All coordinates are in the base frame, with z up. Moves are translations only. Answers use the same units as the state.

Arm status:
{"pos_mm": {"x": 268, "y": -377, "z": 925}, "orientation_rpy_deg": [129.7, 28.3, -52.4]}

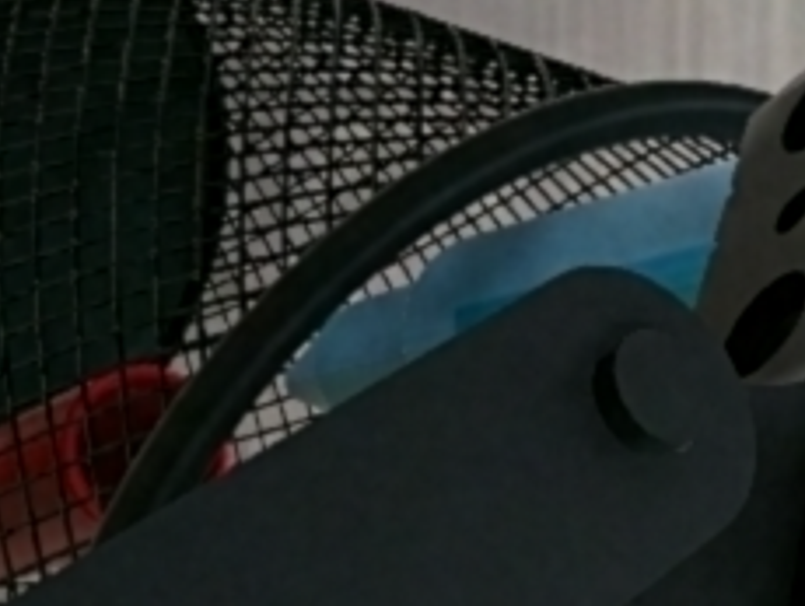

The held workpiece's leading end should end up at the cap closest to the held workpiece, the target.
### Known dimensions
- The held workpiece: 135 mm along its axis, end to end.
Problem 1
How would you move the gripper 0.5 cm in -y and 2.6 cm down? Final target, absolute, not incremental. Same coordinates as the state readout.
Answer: {"x": 268, "y": -382, "z": 899}
